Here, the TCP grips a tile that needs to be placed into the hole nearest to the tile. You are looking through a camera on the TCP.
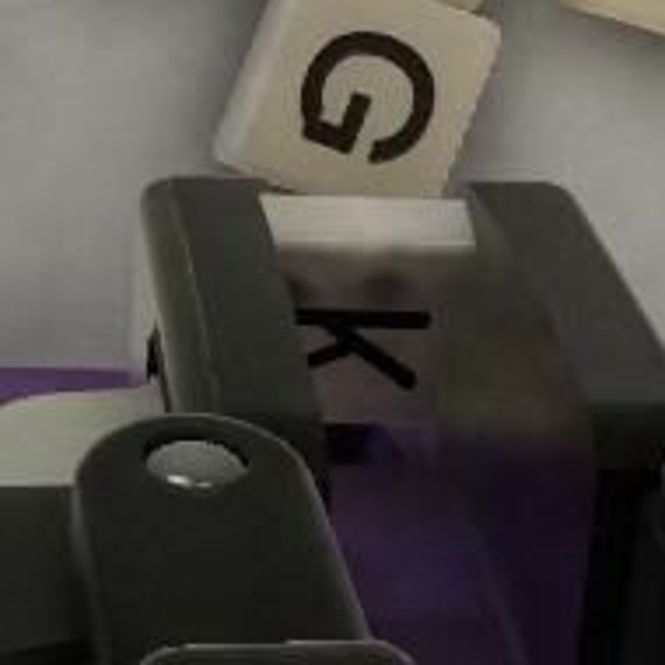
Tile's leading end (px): [318, 402]
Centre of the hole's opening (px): [246, 436]
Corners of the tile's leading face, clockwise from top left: [181, 371], [451, 380], [459, 434], [183, 425]
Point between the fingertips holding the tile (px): [336, 317]
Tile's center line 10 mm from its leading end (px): [336, 311]
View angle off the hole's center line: 63°
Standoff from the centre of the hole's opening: 3.5 mm
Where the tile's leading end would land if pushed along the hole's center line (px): [310, 445]
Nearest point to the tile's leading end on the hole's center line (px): [253, 392]

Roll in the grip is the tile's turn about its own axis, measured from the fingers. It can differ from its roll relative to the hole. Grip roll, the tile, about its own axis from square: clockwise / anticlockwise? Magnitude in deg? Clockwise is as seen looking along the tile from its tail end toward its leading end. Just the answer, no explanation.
2° clockwise

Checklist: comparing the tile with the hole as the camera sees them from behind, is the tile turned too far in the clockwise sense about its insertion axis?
Yes

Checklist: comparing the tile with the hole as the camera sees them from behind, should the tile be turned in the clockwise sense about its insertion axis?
No

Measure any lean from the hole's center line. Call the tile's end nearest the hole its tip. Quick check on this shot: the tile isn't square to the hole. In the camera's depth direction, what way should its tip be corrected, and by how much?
Toward the camera, 26°

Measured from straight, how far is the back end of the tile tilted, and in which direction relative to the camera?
26°, toward the camera
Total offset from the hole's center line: 4.6 mm
